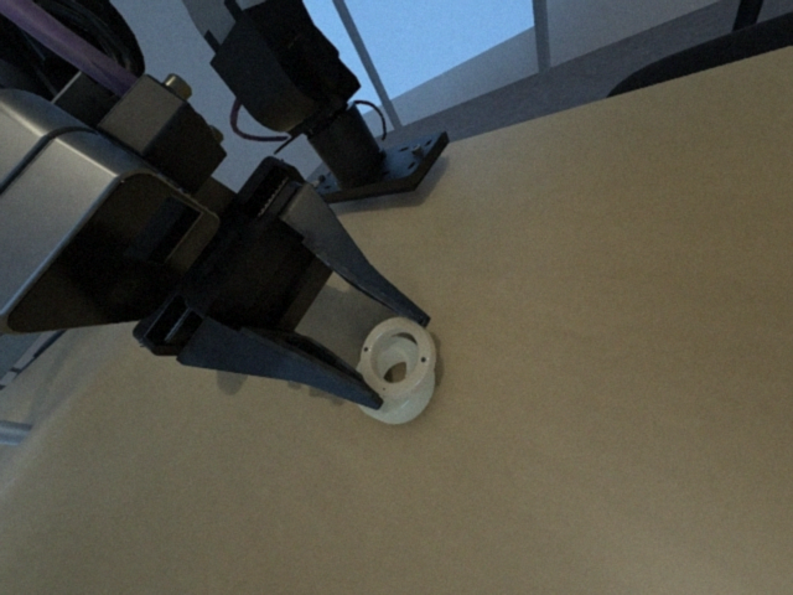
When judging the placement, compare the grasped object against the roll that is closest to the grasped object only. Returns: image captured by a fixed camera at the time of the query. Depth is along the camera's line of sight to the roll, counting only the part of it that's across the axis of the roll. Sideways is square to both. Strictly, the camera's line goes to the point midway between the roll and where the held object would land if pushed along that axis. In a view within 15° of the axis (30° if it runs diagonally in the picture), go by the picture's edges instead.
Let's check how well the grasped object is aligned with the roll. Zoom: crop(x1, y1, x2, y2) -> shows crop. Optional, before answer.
crop(310, 240, 500, 430)
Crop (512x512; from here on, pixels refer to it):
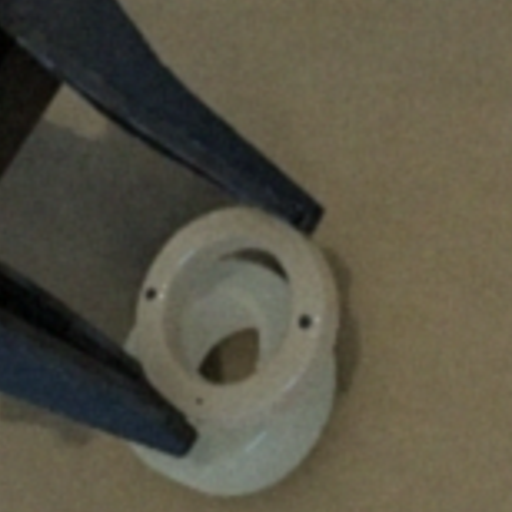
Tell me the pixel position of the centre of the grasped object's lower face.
(242,316)
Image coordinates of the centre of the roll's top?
(201,355)
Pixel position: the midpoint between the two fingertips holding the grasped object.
(249,324)
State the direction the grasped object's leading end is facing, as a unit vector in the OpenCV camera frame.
[0.46, 0.41, 0.79]
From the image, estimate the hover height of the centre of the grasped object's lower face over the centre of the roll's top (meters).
0.0052
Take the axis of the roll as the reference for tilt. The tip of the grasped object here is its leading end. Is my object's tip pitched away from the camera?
Yes.
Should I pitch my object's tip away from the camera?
No.
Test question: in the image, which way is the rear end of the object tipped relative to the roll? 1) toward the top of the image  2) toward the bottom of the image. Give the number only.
2
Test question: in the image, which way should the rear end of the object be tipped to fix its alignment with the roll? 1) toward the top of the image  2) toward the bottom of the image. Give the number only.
1
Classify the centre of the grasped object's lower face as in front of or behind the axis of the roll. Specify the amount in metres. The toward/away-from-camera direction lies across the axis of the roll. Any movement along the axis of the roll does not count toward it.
0.0067 m in front
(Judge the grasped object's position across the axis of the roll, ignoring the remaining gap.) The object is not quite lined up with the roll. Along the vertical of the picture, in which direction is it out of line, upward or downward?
Upward
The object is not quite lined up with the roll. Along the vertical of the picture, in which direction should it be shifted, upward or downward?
Downward
